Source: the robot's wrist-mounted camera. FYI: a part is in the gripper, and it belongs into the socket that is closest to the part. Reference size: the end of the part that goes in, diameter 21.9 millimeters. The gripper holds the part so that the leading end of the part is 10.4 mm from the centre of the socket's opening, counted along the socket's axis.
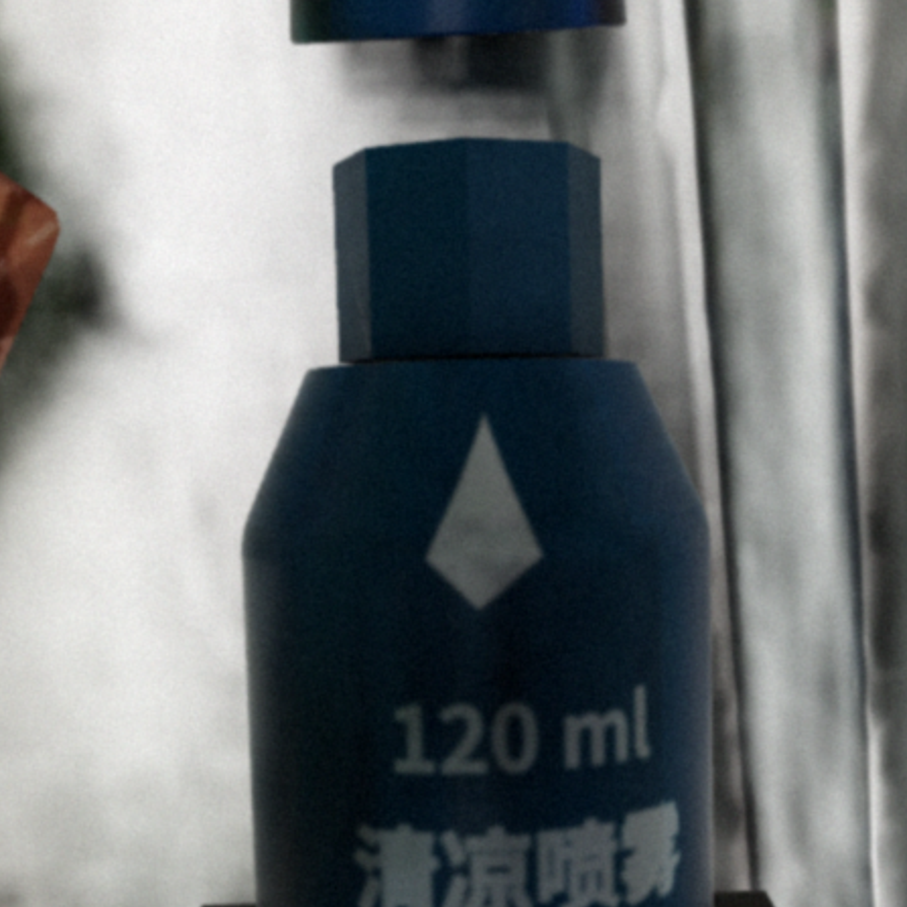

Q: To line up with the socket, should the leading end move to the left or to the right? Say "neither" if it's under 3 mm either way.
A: neither

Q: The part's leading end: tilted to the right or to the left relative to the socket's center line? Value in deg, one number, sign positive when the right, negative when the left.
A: 1

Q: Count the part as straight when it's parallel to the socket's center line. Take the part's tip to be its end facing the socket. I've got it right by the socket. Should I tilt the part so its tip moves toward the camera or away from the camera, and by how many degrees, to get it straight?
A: Tip toward the camera, 14°
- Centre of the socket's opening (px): (458, 35)
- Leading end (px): (466, 161)
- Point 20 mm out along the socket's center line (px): (469, 267)
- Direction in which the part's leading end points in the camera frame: [-0.02, -0.99, -0.11]
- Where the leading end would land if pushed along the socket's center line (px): (460, 35)
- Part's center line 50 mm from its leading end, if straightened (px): (492, 684)
